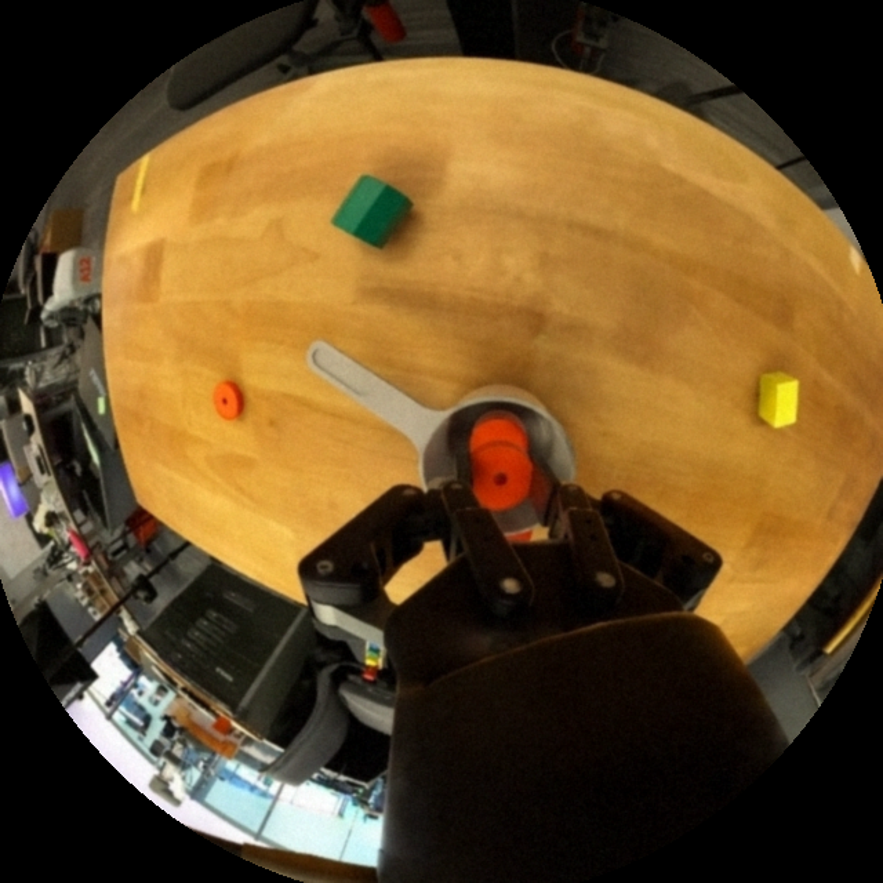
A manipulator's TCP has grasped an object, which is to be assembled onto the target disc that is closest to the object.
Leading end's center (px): (497, 471)
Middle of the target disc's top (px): (498, 446)
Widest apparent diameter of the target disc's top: 58 px
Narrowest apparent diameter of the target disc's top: 54 px
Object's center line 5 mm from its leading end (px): (498, 475)
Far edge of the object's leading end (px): (494, 501)
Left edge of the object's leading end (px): (462, 471)
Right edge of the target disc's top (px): (528, 449)
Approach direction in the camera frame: [0.20, -0.38, 0.90]
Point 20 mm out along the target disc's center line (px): (497, 460)
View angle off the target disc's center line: 23°
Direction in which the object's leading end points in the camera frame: [0.02, -0.36, 0.93]
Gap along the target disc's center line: 34.1 mm
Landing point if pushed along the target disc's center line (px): (499, 446)
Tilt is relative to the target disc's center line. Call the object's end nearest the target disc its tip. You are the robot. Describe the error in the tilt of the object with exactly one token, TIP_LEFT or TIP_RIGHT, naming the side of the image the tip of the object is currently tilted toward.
TIP_LEFT
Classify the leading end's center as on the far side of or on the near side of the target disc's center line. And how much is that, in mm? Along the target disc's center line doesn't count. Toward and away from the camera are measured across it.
0.0 mm
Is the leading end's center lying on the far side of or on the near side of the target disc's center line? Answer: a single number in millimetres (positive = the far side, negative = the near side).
0.0
